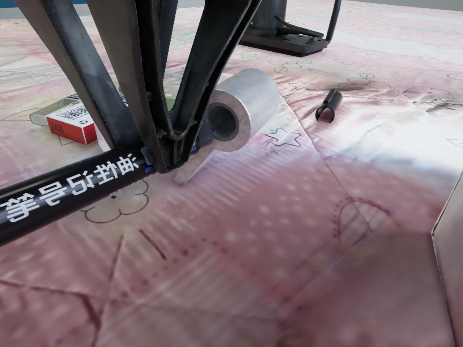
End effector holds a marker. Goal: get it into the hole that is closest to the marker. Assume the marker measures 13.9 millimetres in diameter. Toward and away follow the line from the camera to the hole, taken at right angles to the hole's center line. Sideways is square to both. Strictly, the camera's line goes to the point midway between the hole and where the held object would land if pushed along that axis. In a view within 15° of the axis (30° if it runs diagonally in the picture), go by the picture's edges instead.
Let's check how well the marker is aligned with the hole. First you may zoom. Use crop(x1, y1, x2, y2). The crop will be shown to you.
crop(110, 60, 270, 220)
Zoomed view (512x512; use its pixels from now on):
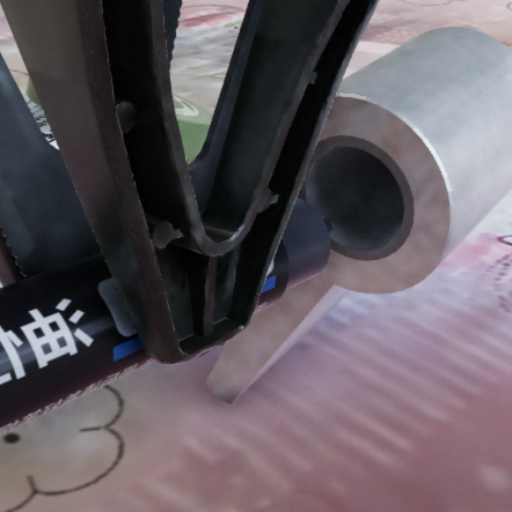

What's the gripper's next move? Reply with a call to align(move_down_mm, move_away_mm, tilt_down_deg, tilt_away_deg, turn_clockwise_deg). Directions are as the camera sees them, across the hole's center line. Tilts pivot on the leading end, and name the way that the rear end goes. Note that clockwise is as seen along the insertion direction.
align(-0.6, -4.4, 10, -1, 0)
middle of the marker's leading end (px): (328, 224)
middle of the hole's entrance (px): (353, 200)
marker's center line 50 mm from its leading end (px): (56, 337)
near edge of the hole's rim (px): (390, 170)
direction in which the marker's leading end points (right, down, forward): [0.54, -0.35, 0.76]
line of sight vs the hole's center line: 36°
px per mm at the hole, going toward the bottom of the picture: 7.0
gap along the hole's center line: 2.6 mm
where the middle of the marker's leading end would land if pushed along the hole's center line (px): (337, 218)
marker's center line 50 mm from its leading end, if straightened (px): (108, 400)
